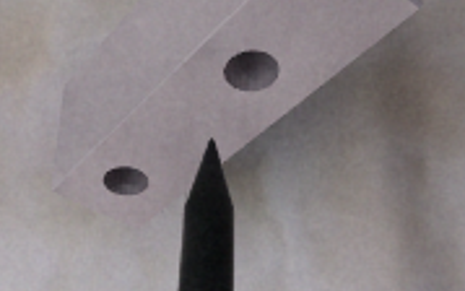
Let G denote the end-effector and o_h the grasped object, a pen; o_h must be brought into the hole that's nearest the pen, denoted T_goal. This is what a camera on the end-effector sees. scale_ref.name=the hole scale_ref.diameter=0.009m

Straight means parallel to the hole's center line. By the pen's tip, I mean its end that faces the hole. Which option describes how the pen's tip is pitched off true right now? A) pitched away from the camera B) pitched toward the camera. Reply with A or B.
A
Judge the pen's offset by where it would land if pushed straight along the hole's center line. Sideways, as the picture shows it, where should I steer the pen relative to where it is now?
Further right
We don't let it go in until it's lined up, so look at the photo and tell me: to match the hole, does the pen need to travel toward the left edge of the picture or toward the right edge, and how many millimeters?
Toward the right edge, 6.5 mm
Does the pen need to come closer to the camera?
Yes.
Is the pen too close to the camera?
No.
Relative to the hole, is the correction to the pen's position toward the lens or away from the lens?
Toward the lens
